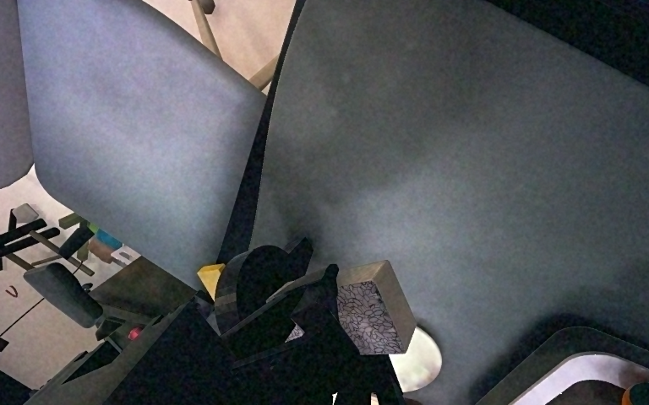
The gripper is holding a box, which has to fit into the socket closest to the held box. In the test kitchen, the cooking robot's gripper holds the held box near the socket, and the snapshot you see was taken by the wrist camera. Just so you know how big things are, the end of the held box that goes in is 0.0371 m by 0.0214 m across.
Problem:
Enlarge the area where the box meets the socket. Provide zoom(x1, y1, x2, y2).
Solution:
zoom(220, 135, 490, 405)
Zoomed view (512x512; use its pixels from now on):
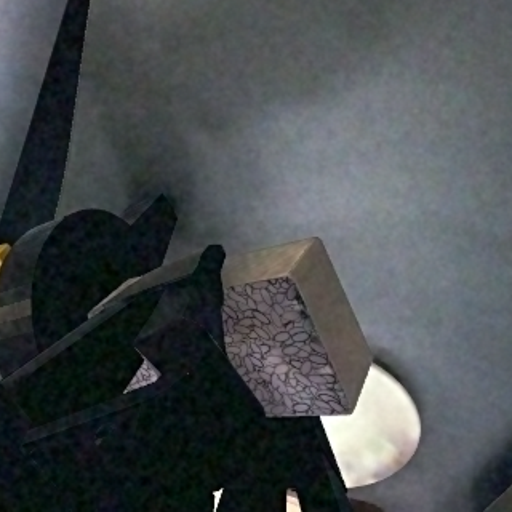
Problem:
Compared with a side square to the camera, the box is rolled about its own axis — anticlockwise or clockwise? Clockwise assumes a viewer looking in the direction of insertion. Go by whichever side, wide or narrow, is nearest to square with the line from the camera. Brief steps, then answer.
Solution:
Across its leading end, its midline runs from (106, 295) to (154, 397)
Square to the camera, that would run from (126, 287) to (135, 410)
So it's rolled about 29° anticlockwise
So: Anticlockwise
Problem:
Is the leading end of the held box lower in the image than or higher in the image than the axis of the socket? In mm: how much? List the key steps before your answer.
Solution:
Leading end at (130, 346), socket at (112, 308)
Gap along the axis ≈ 8.5 mm
Pushed straight in, it lands at (110, 350)
Its miss has a component of 41.4 px toward the bottom of the picture
Scale that way ≈ 3.11 px/mm
Offset = 41.4 / 3.11 = 13.3 mm
So: 13.3 mm lower
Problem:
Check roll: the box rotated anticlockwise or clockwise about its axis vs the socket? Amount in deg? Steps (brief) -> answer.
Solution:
Across its leading end, its midline runs from (106, 295) to (154, 397)
Matched to the socket, that would run from (98, 304) to (161, 386)
So it's rolled about 14° clockwise
So: 14° clockwise
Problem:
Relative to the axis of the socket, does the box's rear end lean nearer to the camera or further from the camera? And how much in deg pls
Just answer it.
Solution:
7° nearer
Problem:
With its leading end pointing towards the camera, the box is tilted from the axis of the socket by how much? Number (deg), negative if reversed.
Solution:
-7
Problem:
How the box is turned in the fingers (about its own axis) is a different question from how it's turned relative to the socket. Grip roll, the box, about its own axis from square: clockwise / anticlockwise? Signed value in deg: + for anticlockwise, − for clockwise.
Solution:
-14
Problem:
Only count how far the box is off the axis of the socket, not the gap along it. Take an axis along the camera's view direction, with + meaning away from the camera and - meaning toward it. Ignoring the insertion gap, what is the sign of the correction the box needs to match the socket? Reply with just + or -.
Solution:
+
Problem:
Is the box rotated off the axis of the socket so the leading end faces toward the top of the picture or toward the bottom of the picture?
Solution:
Up
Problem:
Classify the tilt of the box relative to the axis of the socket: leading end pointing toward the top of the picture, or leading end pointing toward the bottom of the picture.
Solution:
Up
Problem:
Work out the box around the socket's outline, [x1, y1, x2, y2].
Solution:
[66, 245, 151, 374]
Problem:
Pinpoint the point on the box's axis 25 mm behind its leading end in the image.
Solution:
(189, 339)
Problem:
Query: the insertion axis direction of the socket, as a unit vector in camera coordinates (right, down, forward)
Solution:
[-0.83, 0.34, 0.44]
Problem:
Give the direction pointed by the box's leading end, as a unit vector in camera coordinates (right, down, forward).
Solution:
[-0.77, 0.31, 0.56]
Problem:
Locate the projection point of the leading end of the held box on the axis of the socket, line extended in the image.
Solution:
(131, 303)
